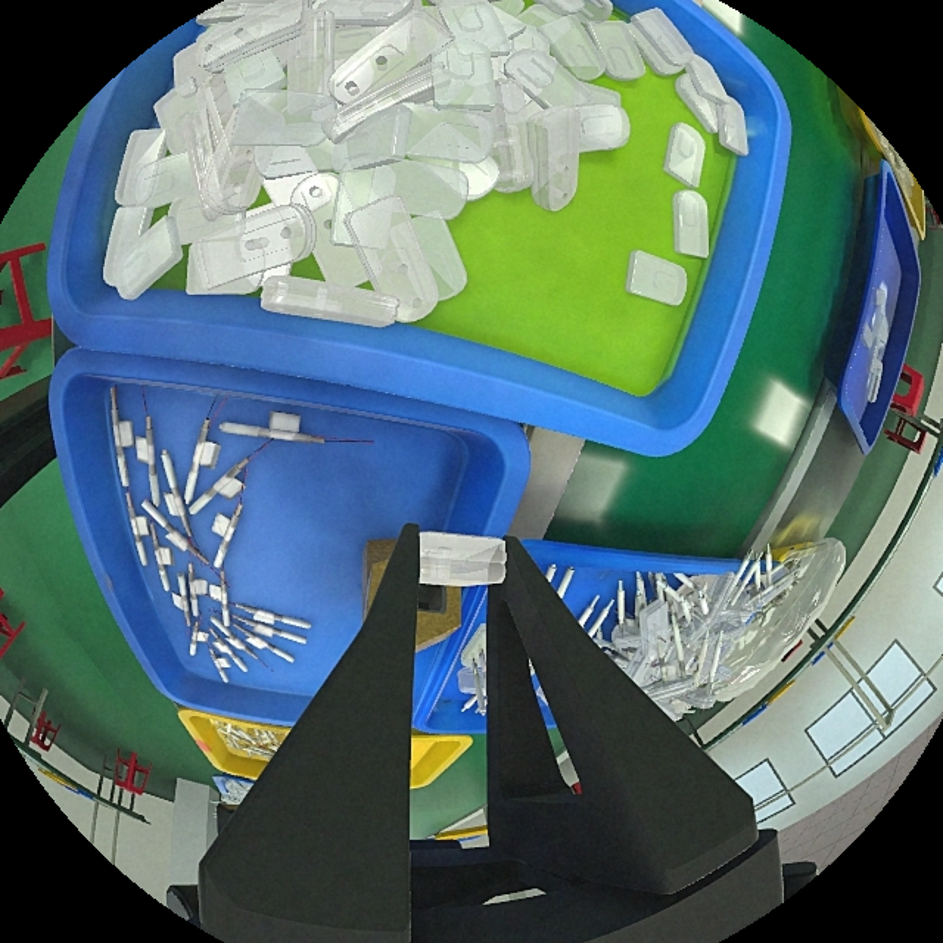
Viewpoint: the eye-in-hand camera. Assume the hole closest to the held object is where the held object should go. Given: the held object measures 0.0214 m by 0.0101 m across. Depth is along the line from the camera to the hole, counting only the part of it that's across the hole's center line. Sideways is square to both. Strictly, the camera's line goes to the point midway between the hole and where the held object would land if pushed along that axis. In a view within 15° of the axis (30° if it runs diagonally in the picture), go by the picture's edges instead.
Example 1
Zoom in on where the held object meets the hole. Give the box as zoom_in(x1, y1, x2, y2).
zoom_in(280, 420, 550, 690)
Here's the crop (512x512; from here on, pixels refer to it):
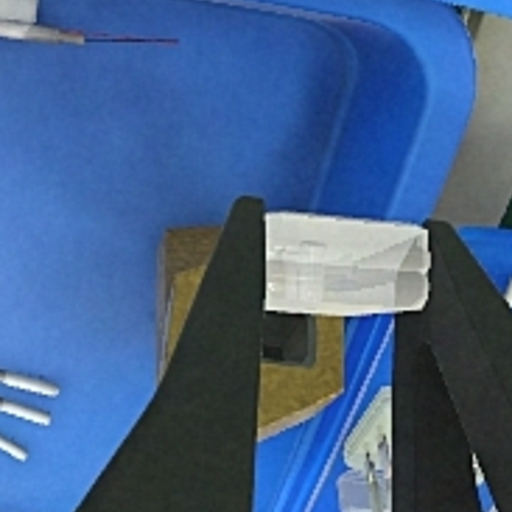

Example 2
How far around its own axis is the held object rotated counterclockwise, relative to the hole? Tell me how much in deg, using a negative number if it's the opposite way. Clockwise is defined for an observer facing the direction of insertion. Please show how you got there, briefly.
Across its leading end, its midline runs from (289, 312) to (293, 257)
Matched to the hole, that would run from (288, 312) to (293, 257)
So it's rolled about 2° counterclockwise
Answer: 2

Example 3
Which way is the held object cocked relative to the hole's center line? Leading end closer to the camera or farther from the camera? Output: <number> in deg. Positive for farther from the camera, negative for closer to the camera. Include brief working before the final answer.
Leading end at (291, 284)
30 mm back along its center line: (320, 272)
If it were straight, that would be at (338, 206)
The difference has a component of 59.3 px closer to the camera
At about 5.99 px/mm, that's 59.3 / 5.99 = 9.9 mm
Its rear end leans asin(9.9 / 30) = 19° that way, so its leading end points farther from the camera
Answer: 19

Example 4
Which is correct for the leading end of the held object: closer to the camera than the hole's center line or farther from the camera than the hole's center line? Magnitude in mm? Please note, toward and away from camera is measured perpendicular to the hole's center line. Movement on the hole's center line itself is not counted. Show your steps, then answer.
Leading end at (291, 284), hole at (258, 332)
Gap along the axis ≈ 36.0 mm
Pushed straight in, it lands at (255, 343)
Its miss has a component of 11.3 px closer to the camera
Scale that way ≈ 4.04 px/mm
Offset = 11.3 / 4.04 = 2.8 mm
Answer: closer, 2.8 mm

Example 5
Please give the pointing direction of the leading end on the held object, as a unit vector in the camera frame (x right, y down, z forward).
[-0.24, 0.32, 0.92]
